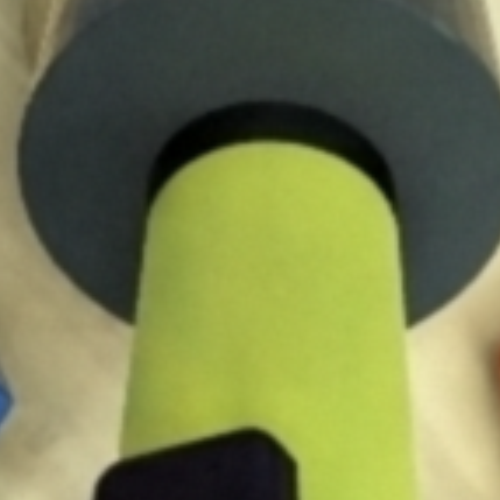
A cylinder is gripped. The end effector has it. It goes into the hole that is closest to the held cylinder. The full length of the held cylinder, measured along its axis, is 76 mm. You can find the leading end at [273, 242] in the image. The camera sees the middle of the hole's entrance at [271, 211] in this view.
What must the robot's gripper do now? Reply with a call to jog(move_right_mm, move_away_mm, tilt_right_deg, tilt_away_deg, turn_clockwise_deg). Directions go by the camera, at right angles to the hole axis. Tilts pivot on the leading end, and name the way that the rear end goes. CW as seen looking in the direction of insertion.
jog(-0.2, 0.0, 0, -1, 0)
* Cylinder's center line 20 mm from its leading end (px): [272, 345]
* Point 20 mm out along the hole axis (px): [271, 307]
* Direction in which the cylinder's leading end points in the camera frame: [-0.01, -0.83, 0.55]
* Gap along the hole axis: 7 mm
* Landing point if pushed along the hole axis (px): [273, 211]
